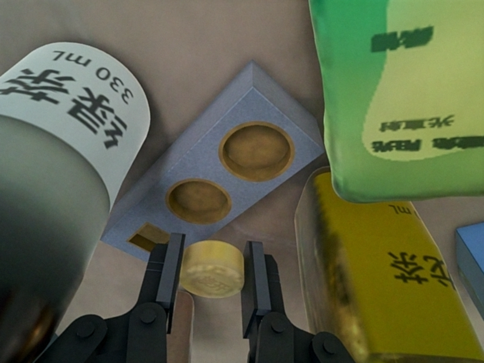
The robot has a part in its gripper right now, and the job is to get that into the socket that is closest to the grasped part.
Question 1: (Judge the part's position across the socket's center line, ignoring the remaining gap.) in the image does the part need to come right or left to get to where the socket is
left

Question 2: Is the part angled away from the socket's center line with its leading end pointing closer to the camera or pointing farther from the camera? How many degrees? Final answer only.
2.5° closer

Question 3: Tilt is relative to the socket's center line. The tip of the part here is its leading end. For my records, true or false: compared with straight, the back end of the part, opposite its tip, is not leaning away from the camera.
False
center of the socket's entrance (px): (198, 203)
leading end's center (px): (213, 257)
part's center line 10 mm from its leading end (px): (211, 275)
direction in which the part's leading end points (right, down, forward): [0.02, -0.69, 0.72]
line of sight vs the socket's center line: 45.7°
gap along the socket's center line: 35.4 mm
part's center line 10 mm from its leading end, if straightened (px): (211, 275)
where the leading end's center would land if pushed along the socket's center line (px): (218, 205)
